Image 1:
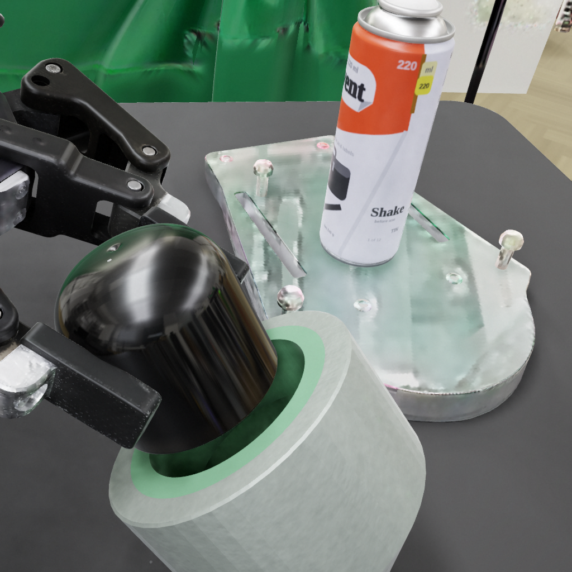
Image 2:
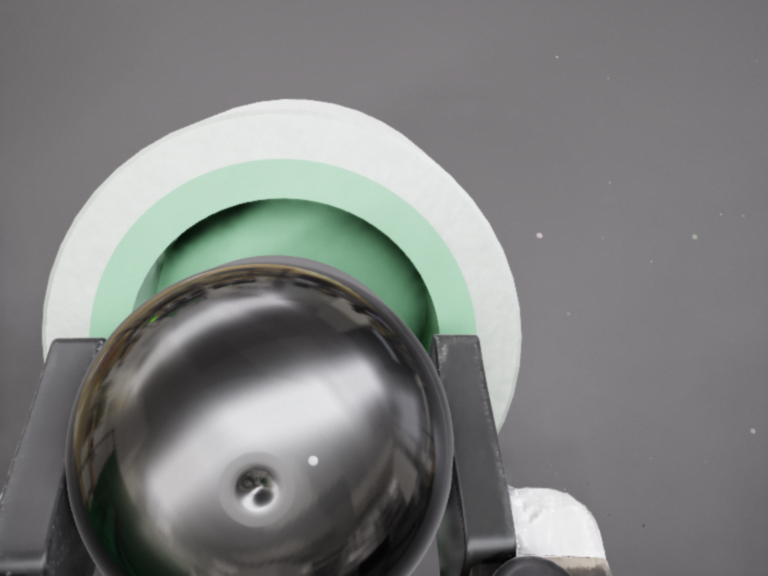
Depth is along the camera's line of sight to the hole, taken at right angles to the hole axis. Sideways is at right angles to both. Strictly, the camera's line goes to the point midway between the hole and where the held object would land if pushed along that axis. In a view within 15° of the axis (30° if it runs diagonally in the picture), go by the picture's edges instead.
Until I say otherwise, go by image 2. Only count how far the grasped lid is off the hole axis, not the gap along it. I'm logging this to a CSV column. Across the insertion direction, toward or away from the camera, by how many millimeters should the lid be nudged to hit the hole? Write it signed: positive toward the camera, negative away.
7.7
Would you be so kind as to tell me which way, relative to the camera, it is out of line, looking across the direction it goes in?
Away from the camera
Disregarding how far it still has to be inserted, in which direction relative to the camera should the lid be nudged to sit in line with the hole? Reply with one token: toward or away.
toward
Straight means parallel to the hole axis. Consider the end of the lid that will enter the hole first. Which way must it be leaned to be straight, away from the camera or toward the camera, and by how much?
Toward the camera, 12°
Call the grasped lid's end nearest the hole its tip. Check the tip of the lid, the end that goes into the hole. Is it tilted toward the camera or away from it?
Away from it
